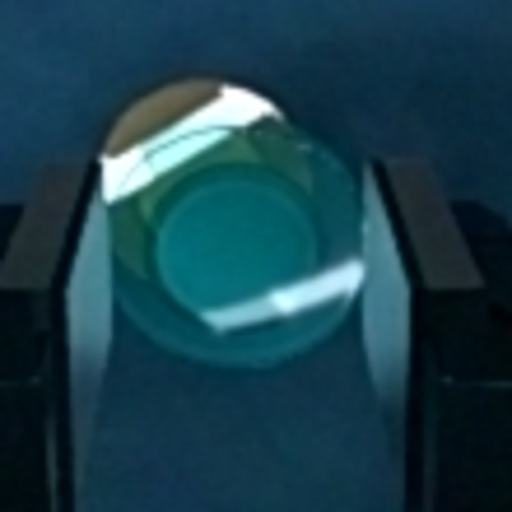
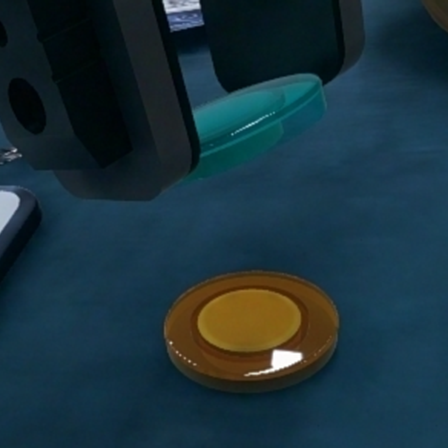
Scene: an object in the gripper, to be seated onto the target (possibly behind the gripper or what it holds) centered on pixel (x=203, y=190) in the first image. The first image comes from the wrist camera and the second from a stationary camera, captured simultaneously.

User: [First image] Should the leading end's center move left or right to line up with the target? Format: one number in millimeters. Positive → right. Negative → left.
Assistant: -4.5
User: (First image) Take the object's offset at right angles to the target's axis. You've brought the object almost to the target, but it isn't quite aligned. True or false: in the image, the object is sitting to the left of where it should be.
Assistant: False
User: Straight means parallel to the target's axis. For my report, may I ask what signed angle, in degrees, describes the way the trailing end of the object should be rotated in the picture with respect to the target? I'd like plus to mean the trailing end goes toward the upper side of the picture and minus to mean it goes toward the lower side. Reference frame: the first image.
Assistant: +18°
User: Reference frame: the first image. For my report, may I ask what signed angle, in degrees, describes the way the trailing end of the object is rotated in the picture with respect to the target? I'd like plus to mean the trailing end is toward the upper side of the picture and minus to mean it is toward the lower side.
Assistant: -18°
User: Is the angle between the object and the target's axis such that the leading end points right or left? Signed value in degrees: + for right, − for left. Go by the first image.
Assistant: -1
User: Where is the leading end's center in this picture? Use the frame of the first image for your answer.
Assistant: [235, 230]
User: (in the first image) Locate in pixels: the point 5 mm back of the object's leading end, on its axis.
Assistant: [236, 251]
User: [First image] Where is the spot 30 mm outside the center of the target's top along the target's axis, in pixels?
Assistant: [197, 228]
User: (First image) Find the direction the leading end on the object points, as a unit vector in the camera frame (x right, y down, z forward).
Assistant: [0.02, -0.32, 0.95]
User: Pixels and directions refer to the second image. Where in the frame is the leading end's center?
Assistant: [220, 155]
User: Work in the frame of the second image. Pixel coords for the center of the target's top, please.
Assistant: [247, 314]
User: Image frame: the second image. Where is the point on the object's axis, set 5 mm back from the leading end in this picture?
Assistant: [209, 122]
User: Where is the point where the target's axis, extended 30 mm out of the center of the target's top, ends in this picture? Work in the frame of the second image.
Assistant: [239, 155]
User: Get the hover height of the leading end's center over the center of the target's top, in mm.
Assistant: 32.0
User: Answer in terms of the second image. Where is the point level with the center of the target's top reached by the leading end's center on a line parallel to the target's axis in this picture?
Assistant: [232, 327]
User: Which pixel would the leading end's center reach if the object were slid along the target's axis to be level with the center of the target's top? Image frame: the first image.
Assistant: [235, 189]
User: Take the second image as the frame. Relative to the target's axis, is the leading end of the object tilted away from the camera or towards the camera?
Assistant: Towards
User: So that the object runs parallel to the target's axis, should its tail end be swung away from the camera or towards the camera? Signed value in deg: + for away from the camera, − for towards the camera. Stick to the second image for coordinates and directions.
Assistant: -11
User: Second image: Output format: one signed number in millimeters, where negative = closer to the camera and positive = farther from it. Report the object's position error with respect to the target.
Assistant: -3.6
